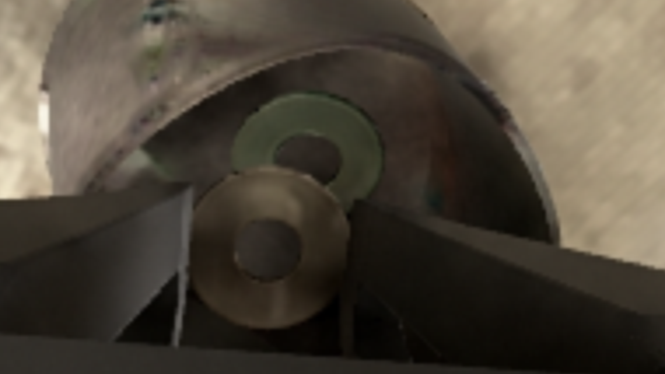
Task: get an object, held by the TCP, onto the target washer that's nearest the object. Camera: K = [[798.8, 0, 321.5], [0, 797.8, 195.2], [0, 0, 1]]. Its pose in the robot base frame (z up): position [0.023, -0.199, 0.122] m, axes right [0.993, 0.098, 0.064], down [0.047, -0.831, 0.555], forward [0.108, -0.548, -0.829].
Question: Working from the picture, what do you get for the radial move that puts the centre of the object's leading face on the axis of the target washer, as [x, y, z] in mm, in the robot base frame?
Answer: [7.3, -1.9, 0.0]
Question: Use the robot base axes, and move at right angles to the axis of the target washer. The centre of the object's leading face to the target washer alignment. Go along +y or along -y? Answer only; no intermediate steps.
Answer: -y
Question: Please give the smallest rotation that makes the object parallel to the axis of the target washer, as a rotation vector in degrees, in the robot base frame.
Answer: [20, 1, 0]
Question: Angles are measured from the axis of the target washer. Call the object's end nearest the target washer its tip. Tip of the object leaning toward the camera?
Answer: No
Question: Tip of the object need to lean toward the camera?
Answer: Yes
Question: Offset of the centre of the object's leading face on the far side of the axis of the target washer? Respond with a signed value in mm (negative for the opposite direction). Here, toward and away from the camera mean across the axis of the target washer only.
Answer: -3
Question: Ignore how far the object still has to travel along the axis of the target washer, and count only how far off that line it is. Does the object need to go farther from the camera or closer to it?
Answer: Farther from the camera, by 3 mm.
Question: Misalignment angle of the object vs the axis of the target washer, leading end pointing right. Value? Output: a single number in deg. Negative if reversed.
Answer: -1.4
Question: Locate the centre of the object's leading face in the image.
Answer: [268, 246]
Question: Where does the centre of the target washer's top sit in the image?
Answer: [308, 163]
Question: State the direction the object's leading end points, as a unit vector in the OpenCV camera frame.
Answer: [-0.08, -0.24, 0.97]
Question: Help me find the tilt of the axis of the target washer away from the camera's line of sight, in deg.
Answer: 31.5
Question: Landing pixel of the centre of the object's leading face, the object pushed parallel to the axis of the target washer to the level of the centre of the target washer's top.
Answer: [266, 151]
